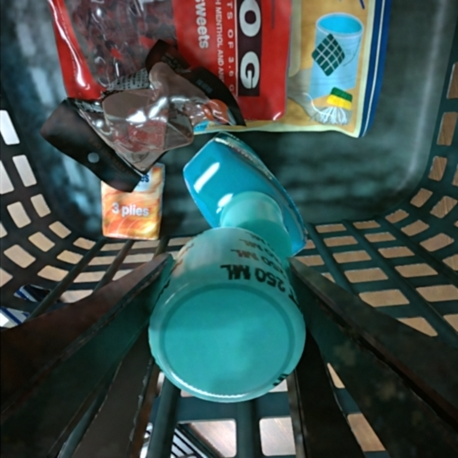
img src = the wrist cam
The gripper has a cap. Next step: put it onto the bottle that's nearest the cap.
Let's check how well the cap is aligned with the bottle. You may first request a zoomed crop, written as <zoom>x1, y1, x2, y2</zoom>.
<zoom>60, 150, 340, 430</zoom>
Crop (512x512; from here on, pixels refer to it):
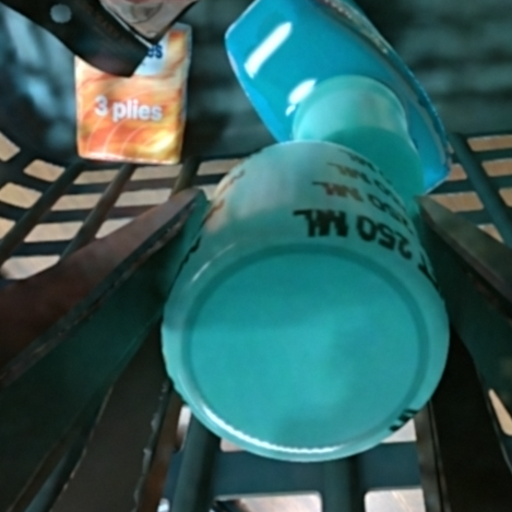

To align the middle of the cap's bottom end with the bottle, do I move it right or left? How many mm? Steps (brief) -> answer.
Leading end at (306, 234), bottle at (361, 189)
Gap along the axis ≈ 10.8 mm
Pushed straight on, it lands at (307, 200)
Its miss has a component of 54.5 px left
Scale that way ≈ 5.33 px/mm
Offset = 54.5 / 5.33 = 10.2 mm
So: 10.2 mm right

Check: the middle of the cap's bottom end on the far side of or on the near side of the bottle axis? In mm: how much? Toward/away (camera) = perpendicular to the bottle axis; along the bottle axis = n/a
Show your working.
Leading end at (306, 234), bottle at (361, 189)
Gap along the axis ≈ 10.8 mm
Pushed straight on, it lands at (307, 200)
Its miss has a component of 7.4 px to the far side
Scale that way ≈ 4.62 px/mm
Offset = 7.4 / 4.62 = 1.6 mm
So: 1.6 mm to the far side

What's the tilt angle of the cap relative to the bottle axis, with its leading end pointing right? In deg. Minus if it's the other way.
-1

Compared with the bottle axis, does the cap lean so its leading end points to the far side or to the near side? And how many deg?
9 degrees to the far side

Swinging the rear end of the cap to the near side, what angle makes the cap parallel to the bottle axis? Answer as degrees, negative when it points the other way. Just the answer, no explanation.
-9
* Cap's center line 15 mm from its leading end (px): (306, 285)
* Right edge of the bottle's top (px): (426, 183)
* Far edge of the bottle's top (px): (364, 242)
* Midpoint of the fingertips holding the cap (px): (307, 232)
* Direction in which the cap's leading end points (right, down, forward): [0.00, -0.25, 0.97]
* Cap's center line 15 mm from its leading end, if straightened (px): (305, 299)
